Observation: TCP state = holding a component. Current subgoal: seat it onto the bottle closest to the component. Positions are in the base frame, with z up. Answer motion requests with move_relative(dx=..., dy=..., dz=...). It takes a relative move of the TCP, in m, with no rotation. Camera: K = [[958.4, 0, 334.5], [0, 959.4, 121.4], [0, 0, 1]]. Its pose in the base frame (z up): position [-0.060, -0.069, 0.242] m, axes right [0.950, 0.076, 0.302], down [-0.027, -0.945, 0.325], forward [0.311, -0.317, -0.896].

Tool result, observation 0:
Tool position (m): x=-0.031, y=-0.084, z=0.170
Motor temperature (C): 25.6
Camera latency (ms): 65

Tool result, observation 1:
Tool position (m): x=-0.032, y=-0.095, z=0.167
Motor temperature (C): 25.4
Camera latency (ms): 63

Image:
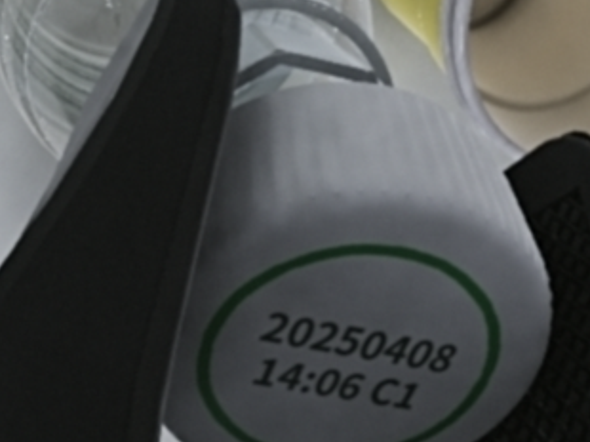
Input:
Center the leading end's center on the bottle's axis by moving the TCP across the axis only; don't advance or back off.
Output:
move_relative(dx=0.001, dy=0.000, dz=0.000)
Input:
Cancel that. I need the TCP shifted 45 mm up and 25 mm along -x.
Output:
move_relative(dx=-0.025, dy=0.000, dz=0.045)
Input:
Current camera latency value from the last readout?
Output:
63 ms
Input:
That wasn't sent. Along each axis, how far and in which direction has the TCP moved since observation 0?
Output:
x=-0.001, y=-0.011, z=-0.003
